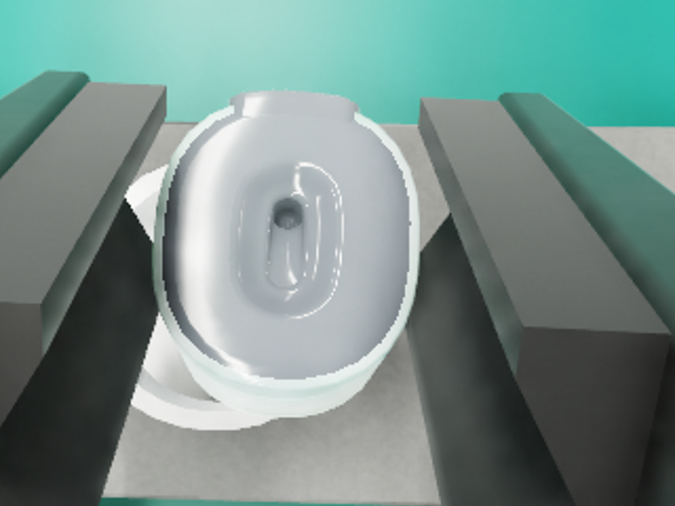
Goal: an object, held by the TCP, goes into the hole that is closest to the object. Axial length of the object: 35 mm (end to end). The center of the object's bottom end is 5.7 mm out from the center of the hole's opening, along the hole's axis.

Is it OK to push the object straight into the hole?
Not yet. Swing the object's rear end 2° to the left and 10° toward the bottom of the picture, pivoting on its leading end. Shift the object 9.4 mm to the left and 0.9 mm toward the top of the picture. Then push it straight in.
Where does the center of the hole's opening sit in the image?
(214, 294)
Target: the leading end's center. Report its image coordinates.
(282, 301)
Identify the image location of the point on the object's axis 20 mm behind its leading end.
(284, 270)
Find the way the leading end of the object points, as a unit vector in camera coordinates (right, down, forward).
[0.00, 0.15, 0.99]
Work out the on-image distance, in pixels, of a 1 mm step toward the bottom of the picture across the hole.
7.5
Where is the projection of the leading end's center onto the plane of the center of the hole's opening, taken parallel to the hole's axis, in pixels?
(284, 301)
